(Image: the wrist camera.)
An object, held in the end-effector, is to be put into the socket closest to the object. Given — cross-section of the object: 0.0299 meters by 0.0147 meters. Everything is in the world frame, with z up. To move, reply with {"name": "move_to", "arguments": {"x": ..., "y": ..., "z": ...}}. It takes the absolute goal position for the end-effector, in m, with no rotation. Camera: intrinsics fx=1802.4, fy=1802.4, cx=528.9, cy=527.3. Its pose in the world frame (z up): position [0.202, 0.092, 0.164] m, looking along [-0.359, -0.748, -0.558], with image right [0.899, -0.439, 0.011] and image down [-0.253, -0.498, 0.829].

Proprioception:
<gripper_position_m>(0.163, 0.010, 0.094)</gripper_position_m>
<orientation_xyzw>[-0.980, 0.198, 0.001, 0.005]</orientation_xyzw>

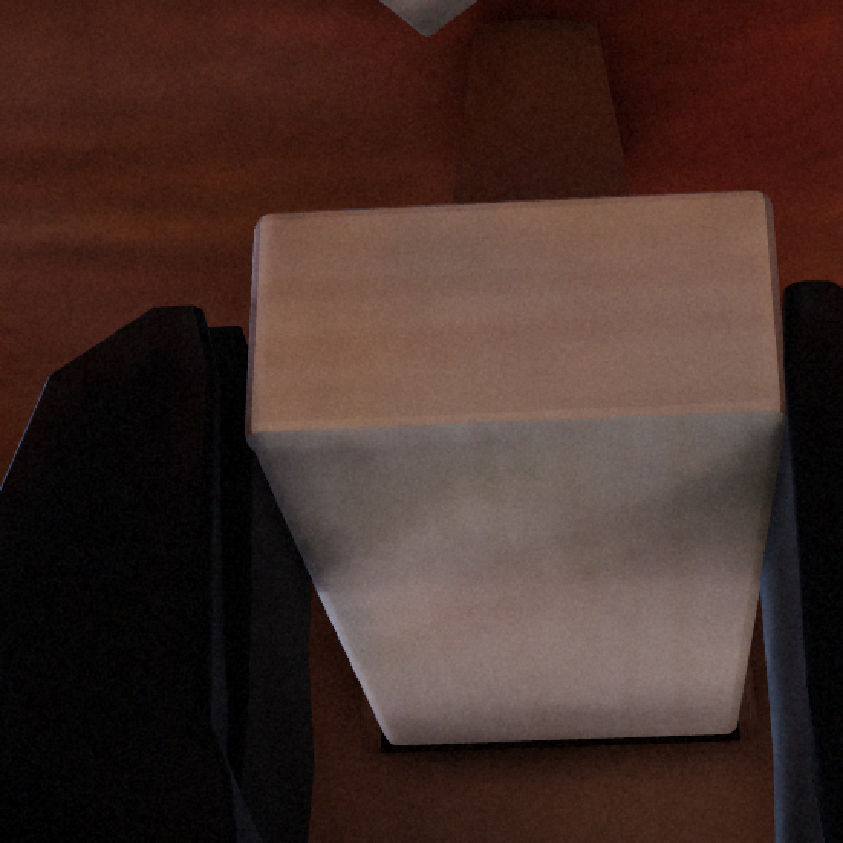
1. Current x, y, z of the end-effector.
(0.163, 0.010, 0.094)
